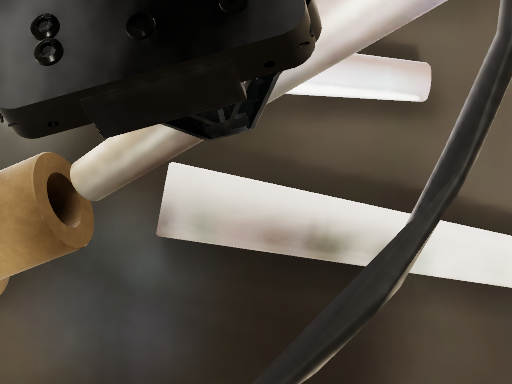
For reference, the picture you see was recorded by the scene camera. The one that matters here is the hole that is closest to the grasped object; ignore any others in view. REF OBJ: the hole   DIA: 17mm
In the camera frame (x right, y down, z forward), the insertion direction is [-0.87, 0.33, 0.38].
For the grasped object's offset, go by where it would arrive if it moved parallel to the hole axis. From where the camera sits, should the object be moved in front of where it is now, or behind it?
in front
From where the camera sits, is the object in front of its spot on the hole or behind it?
behind
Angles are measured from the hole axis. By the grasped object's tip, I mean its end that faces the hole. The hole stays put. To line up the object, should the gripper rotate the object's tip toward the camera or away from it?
Rotate the tip 7° toward the camera.
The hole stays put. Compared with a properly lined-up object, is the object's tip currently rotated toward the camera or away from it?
The tip is rotated 7° away from the camera.
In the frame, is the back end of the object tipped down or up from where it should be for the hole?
up
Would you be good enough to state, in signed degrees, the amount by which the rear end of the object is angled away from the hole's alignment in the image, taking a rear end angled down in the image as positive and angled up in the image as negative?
-9°
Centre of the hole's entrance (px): (64, 199)
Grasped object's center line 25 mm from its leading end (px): (146, 143)
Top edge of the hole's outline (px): (53, 172)
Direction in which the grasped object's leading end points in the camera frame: [-0.75, 0.44, 0.49]
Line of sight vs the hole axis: 60 degrees
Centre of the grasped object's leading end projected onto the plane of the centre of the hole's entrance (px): (66, 189)
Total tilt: 11 degrees
